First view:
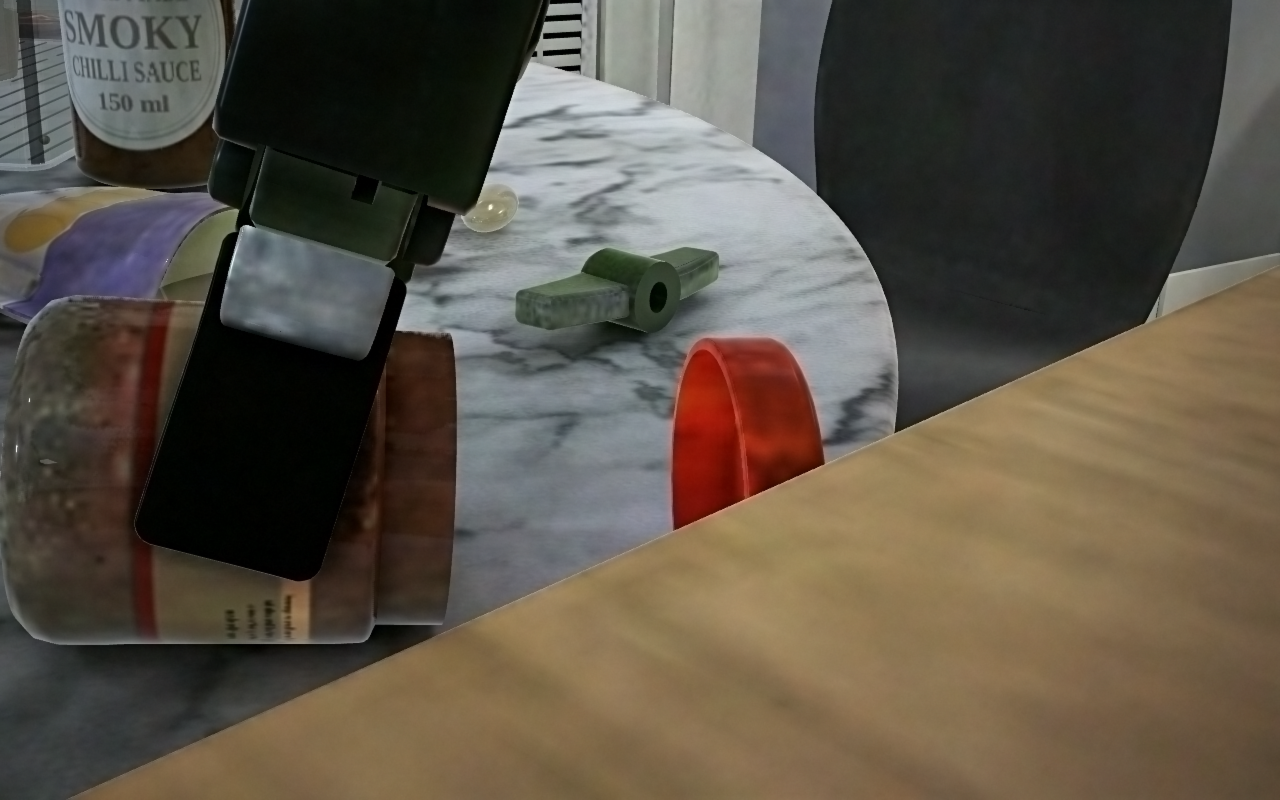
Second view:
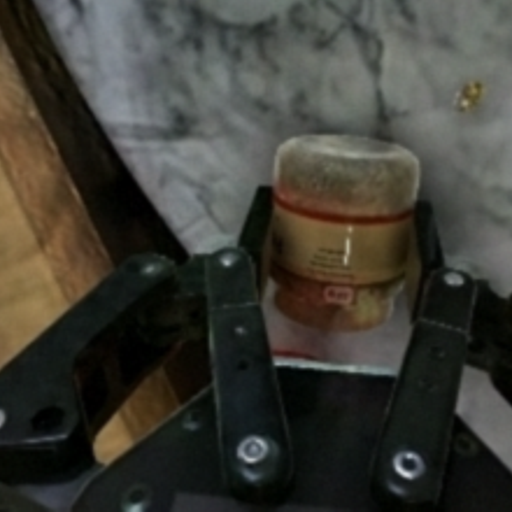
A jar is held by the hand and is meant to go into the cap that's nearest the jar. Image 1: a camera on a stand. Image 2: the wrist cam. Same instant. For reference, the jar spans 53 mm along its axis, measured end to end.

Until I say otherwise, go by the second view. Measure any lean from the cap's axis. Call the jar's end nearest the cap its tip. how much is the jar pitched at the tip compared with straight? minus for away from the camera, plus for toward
-3.1°

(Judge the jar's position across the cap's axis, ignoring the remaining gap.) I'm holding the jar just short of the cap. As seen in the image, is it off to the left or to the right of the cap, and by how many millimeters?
To the right, 14 mm

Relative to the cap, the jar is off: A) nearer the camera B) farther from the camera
A

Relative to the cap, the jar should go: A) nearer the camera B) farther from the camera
B
